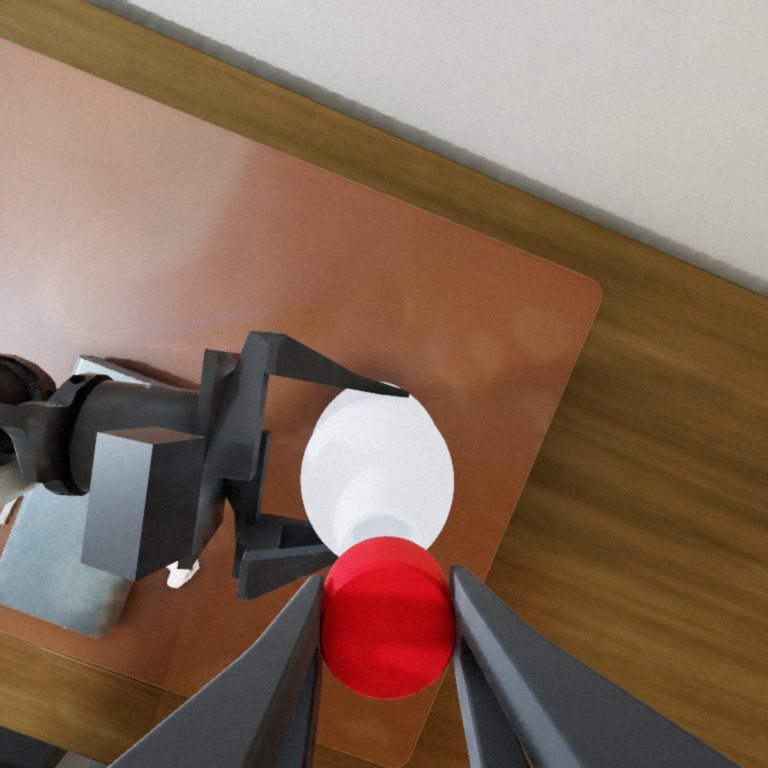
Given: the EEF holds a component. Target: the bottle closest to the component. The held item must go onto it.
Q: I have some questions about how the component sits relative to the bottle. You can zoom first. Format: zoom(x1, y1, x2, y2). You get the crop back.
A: zoom(240, 430, 510, 700)
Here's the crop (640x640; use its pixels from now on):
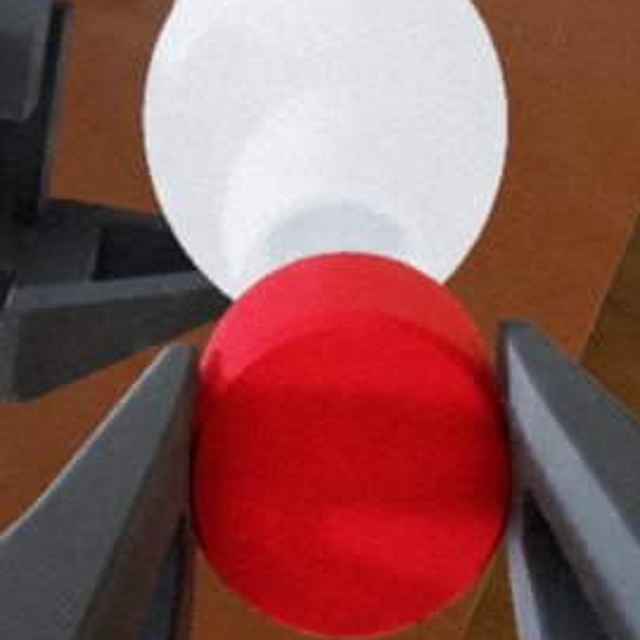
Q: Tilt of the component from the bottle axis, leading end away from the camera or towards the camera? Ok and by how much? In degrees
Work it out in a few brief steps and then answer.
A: If it were straight, the component would be seen about 27° from end-on
It's seen about 27° from end-on
Its back end leans 27 - 27 = 0°
Answer: 0°
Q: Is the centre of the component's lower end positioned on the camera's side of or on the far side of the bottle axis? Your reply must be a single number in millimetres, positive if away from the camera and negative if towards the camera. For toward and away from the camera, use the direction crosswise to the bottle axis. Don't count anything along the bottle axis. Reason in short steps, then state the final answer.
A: Leading end at (345, 396), bottle at (338, 289)
Gap along the axis ≈ 20.3 mm
Pushed straight on, it lands at (340, 314)
Its miss has a component of 24.7 px away from the camera
Scale that way ≈ 7.96 px/mm
Offset = 24.7 / 7.96 = 3.1 mm
Answer: 3.1
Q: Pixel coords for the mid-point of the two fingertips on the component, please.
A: (347, 387)
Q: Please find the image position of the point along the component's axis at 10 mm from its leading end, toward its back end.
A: (349, 449)
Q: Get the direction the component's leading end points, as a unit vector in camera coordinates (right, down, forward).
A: [-0.03, -0.03, 1.00]
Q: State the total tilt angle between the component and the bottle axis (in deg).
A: 0
